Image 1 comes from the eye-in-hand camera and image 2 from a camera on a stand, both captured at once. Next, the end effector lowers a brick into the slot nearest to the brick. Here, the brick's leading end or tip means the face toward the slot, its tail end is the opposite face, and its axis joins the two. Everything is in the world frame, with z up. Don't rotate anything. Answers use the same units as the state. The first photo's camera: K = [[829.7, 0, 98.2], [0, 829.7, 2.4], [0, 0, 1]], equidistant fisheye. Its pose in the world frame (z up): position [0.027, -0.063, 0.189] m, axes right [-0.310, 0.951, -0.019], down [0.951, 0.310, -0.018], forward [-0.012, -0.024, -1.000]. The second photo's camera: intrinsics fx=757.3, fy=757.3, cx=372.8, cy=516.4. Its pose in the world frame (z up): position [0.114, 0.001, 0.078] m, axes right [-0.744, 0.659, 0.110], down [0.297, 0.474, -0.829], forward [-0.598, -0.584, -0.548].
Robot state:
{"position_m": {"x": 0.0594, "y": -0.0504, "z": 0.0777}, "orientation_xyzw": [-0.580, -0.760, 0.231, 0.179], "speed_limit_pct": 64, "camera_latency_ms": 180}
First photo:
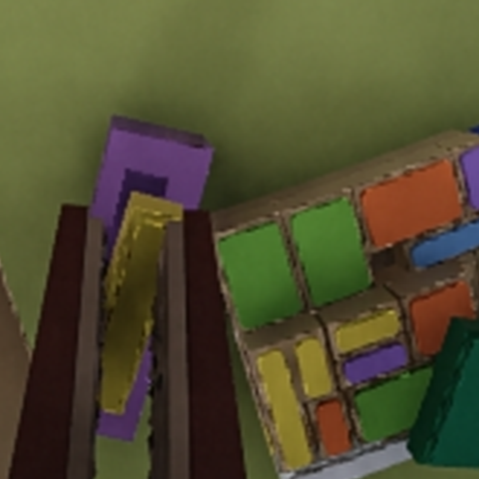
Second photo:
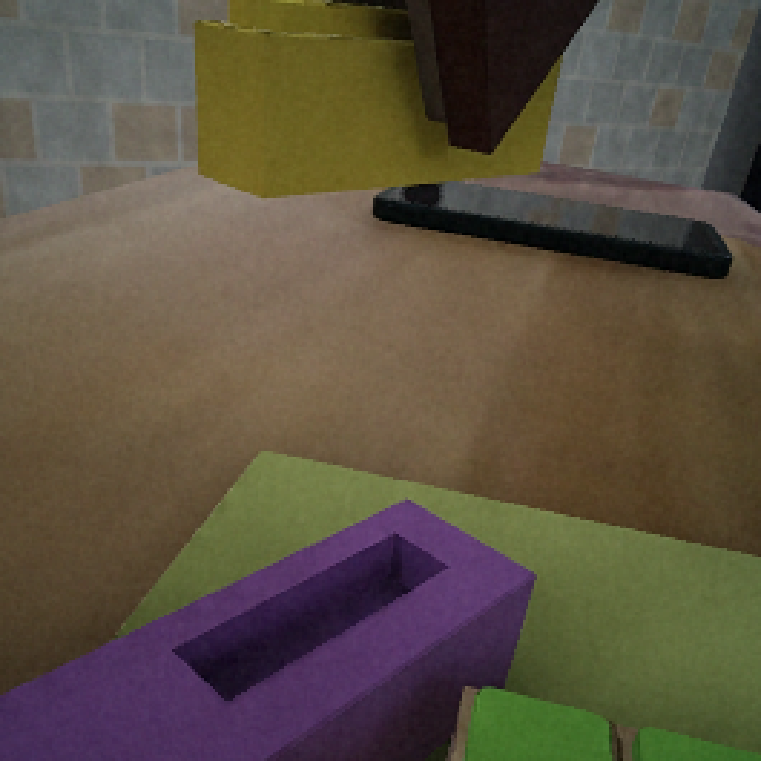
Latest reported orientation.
[-0.580, -0.760, 0.231, 0.179]
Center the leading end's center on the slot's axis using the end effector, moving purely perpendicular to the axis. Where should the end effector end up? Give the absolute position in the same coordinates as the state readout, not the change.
{"x": 0.0641, "y": -0.0480, "z": 0.0777}
